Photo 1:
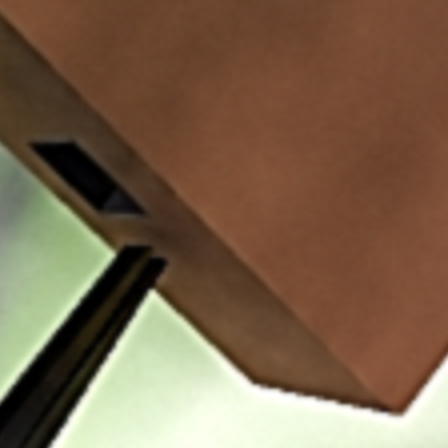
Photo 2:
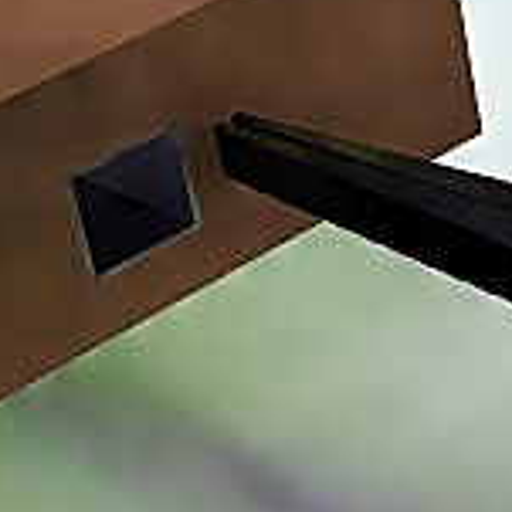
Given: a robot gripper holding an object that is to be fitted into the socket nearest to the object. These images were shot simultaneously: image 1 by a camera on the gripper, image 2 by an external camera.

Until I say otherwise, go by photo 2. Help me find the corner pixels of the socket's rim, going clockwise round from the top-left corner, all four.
(70, 180), (172, 128), (195, 224), (96, 277)
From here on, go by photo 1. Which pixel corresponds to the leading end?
(146, 252)
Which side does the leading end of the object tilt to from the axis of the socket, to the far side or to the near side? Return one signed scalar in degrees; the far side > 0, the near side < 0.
-1
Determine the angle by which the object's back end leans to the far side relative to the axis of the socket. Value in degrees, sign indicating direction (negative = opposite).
1
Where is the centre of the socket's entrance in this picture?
(87, 178)
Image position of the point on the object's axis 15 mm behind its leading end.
(59, 375)
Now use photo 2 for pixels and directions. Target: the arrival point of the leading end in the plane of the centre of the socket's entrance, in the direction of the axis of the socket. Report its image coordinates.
(218, 139)
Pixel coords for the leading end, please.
(230, 144)
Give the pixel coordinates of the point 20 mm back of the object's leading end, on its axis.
(399, 201)
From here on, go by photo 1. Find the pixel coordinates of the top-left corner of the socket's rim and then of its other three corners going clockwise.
(30, 145), (73, 141), (145, 213), (99, 212)
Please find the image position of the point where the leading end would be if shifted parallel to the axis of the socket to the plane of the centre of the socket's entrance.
(156, 239)
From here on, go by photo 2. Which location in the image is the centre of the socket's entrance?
(134, 202)
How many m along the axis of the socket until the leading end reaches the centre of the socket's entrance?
0.002 m
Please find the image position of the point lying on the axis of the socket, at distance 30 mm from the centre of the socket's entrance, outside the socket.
(384, 305)
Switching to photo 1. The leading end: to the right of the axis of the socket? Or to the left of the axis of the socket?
right
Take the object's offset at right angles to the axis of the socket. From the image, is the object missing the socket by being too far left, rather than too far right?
No
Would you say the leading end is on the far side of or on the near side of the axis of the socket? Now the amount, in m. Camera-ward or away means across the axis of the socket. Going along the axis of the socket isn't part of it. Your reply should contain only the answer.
far side, 0.003 m
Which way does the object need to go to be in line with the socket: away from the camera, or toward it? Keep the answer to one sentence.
It needs to go toward the camera.
